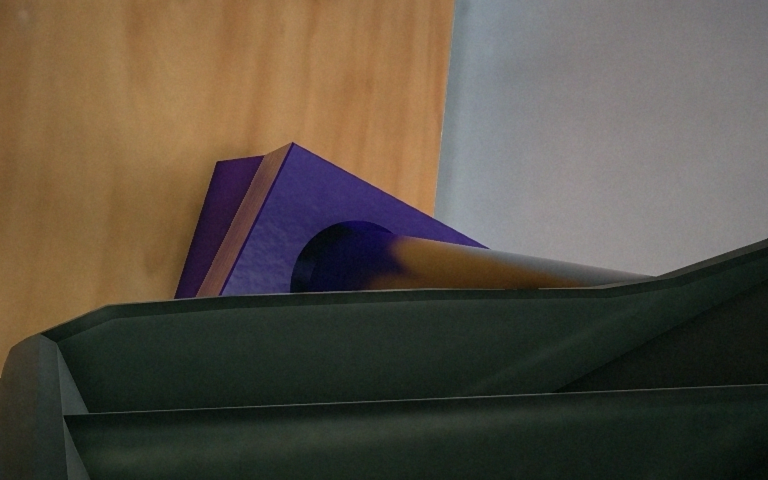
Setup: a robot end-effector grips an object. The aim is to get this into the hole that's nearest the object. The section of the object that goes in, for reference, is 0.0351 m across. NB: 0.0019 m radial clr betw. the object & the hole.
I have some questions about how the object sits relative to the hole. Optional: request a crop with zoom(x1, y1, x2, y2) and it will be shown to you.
zoom(230, 160, 470, 400)
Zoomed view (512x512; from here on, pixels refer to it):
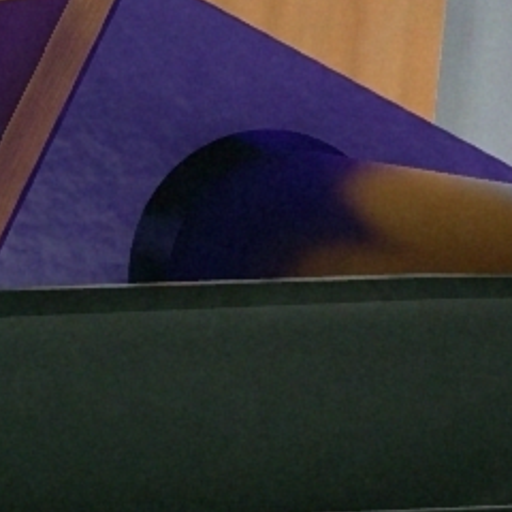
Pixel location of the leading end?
(292, 281)
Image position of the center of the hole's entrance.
(269, 273)
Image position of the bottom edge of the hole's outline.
(243, 416)
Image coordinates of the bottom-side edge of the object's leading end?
(267, 410)
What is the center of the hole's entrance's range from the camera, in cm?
22.6 cm
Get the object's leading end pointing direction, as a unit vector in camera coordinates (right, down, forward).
[-0.33, -0.06, 0.94]
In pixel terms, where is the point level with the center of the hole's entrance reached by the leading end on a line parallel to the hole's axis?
(286, 280)
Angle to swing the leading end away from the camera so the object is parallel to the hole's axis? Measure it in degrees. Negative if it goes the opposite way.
-1
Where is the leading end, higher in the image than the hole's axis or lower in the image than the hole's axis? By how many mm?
0.5 mm lower
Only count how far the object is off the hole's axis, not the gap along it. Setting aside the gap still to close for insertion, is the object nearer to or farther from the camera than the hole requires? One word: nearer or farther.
farther
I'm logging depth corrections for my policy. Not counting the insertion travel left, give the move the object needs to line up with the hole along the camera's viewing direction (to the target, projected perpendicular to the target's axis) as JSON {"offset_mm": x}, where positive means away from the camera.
{"offset_mm": -2.5}
